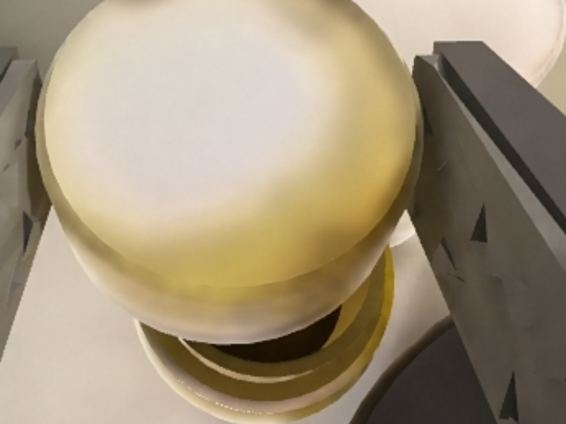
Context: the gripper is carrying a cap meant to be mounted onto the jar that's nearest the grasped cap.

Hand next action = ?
Swing the cap's rear end 6 degrees down in the image, pivoting on its leading end. Move the cap 4 mm right and 4 mm down in the image. Then push it straight on.

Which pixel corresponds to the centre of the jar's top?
(266,250)

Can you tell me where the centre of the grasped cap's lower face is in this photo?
(226,174)

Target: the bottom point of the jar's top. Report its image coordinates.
(270,379)

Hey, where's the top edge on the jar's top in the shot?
(263,137)

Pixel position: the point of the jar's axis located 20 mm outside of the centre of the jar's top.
(277,202)

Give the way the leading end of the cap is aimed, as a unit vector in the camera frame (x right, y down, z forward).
[-0.01, 0.51, 0.86]

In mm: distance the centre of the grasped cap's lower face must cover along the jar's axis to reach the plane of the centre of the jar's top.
Unclear from nearly end-on: roughly 7 to 18 mm. A look from the side would help.

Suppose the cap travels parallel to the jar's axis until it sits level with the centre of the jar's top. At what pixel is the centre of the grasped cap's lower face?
(227,212)

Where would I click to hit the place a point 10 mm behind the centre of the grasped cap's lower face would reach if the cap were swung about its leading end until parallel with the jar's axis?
(226,138)
